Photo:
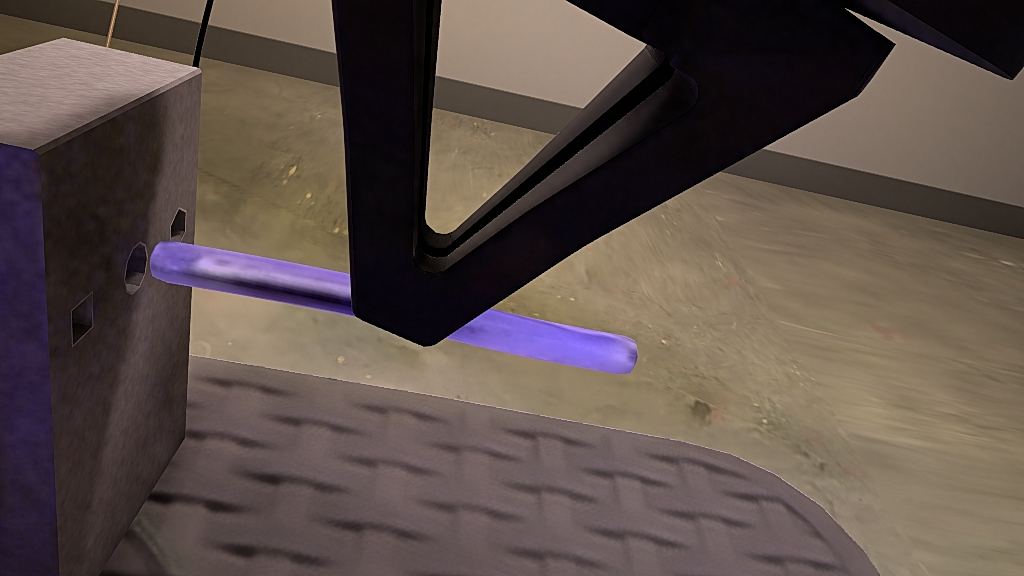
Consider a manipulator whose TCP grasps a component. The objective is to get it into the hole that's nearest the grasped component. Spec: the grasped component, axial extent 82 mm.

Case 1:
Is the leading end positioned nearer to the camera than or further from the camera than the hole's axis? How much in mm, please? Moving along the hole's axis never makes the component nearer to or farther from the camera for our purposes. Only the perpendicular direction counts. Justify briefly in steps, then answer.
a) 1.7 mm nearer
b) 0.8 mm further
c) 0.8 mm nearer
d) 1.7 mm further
Leading end at (153, 258), hole at (136, 268)
Gap along the axis ≈ 2.9 mm
Pushed straight in, it lands at (135, 255)
Its miss has a component of 4.0 px nearer to the camera
Scale that way ≈ 2.38 px/mm
Offset = 4.0 / 2.38 = 1.7 mm
Final answer: a
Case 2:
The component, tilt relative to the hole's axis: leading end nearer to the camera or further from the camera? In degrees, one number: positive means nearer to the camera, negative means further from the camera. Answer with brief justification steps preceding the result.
If it were straight, the component would be seen about 70° from end-on
It's seen about 70° from end-on
Its tail end leans 70 - 70 = 0°
Final answer: 0
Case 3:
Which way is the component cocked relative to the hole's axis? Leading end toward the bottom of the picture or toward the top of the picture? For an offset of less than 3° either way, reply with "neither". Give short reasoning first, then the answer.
Leading end at (153, 258)
50 mm back along its center line: (453, 320)
If it were straight, that would be at (454, 318)
The difference has a component of 2.2 px toward the bottom of the picture
At about 5.91 px/mm, that's 2.2 / 5.91 = 0.4 mm
Its tail end leans asin(0.4 / 50) = 0° that way
Final answer: neither
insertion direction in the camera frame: [-0.98, -0.20, -0.10]
